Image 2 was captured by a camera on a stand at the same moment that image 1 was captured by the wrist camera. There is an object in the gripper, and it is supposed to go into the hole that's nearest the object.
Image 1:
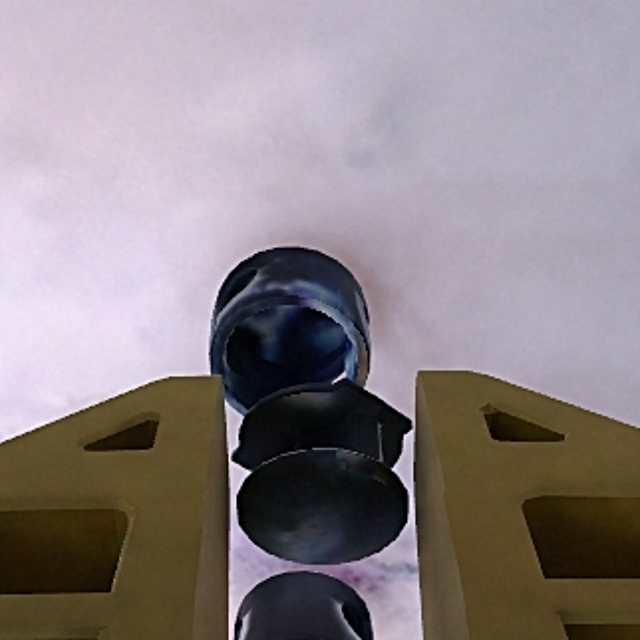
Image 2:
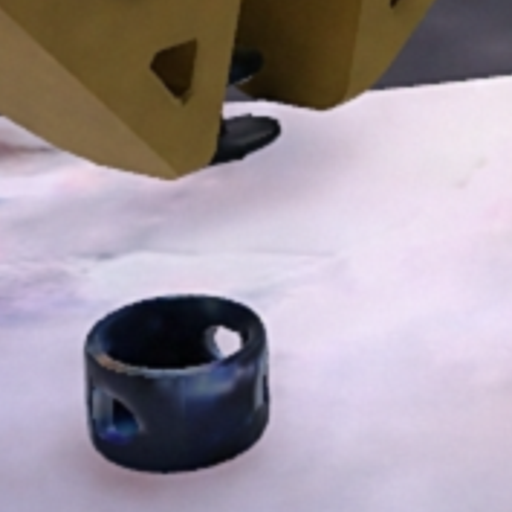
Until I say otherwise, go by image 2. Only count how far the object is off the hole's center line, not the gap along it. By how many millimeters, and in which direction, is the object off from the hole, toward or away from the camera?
8.3 mm toward the camera
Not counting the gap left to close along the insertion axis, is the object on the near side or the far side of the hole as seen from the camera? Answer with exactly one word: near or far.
near
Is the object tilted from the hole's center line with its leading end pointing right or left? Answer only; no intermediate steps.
right
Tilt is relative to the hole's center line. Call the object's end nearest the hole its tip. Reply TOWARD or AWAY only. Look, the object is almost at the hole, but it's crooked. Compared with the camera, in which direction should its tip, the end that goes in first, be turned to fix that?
AWAY
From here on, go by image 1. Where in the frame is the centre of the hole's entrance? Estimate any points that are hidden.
(289, 365)
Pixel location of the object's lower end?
(320, 434)
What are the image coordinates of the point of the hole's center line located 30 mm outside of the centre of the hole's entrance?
(283, 592)
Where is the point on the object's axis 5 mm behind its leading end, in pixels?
(322, 488)
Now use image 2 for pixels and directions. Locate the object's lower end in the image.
(205, 150)
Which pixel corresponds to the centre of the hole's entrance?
(175, 332)
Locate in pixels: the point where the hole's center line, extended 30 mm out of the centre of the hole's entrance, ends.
(161, 29)
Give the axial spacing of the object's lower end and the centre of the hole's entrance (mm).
21.9 mm
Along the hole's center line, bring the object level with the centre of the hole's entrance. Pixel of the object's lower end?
(214, 374)
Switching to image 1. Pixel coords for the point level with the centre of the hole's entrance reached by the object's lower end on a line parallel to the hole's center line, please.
(318, 291)
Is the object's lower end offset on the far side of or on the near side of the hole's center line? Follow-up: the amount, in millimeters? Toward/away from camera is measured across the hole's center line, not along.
near side, 8.5 mm
